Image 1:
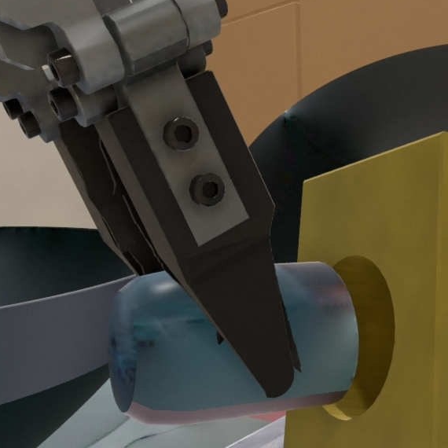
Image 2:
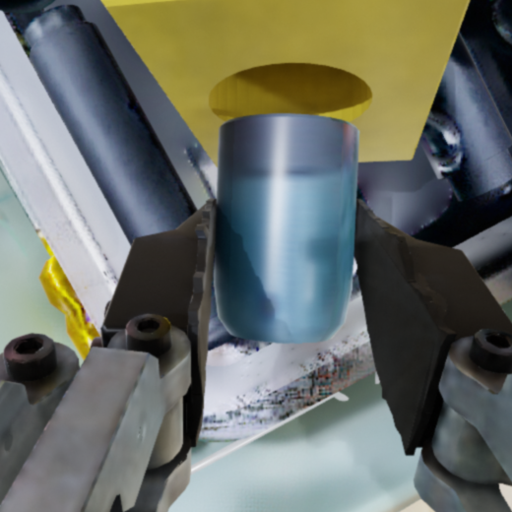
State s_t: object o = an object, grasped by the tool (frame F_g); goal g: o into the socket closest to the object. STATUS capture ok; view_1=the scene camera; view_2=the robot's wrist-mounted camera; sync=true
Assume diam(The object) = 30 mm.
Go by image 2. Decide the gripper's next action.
Swing the object's back end 2° right and 11° towards the camera, pivoting on its leading end. Then guide it straight in.
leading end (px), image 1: [324, 331]
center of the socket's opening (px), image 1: [347, 335]
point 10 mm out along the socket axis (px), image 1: [307, 330]
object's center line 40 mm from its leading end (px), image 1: [143, 349]
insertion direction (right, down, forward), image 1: [0.88, 0.20, 0.44]
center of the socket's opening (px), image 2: [289, 103]
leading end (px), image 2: [288, 128]
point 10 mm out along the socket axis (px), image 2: [289, 147]
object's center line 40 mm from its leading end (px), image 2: [281, 313]
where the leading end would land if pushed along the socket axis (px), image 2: [288, 103]
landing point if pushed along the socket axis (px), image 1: [346, 334]

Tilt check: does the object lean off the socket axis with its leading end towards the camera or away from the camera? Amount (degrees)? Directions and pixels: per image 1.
towards, 3°

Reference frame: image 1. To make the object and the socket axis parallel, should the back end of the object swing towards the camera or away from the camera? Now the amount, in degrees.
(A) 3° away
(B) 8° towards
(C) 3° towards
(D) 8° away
C

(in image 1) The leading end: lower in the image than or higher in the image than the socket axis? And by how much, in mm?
0 mm

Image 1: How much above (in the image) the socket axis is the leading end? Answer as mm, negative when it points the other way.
0
